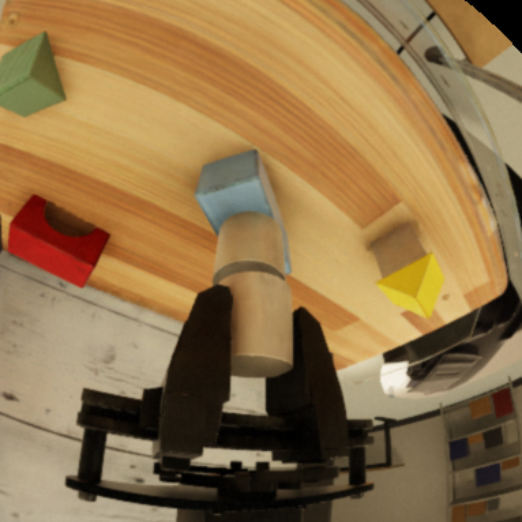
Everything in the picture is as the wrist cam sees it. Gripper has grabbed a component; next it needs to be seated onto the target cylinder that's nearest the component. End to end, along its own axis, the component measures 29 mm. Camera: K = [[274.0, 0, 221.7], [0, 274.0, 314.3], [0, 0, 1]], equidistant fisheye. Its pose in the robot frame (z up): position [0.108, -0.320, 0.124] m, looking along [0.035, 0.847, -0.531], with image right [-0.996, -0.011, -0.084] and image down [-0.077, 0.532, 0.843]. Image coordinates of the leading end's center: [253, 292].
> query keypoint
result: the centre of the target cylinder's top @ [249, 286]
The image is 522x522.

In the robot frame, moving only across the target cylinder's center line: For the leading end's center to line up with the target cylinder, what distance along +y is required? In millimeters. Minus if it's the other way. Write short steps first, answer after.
Move right ≈ -1.8 mm, along [-1.00, -0.08, 0.00]
Move farther from the camera ≈ 0.3 mm, along [-0.08, 1.00, 0.00]
y: -1.8 × -0.08 + 0.3 × 1.0 = 0.4 mm
Answer: 0.4
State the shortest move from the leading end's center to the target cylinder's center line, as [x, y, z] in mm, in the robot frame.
[1.8, 0.5, 0.0]
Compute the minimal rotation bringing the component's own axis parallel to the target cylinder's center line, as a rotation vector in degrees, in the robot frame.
[6, 0, 0]
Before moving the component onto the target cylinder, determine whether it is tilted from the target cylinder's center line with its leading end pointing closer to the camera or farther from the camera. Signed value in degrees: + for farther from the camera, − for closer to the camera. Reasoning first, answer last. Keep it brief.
If it were straight, the component would be seen about 53° from end-on
It's seen about 59° from end-on
Its back end leans 59 - 53 = 6° farther from the camera, so its leading end points closer to the camera
Answer: -6
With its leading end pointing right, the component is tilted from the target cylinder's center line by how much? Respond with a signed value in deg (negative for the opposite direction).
0
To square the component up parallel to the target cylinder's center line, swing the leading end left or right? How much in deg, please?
0°
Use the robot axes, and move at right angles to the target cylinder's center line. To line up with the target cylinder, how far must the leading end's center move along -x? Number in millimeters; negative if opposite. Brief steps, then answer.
Move right ≈ -1.8 mm, along [-1.00, -0.08, 0.00]
Move farther from the camera ≈ 0.3 mm, along [-0.08, 1.00, 0.00]
x: -1.8 × -1.0 + 0.3 × -0.08 = 1.8 mm
Answer: -1.8
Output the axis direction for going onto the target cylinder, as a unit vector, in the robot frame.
[0.00, 0.00, -1.00]
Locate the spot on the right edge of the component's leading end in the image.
[291, 294]
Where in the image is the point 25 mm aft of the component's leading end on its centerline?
[251, 356]
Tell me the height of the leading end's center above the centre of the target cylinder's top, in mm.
3.2 mm
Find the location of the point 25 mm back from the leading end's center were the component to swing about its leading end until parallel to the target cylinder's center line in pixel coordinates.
[251, 353]
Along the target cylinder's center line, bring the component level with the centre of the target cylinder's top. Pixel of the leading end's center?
[253, 285]
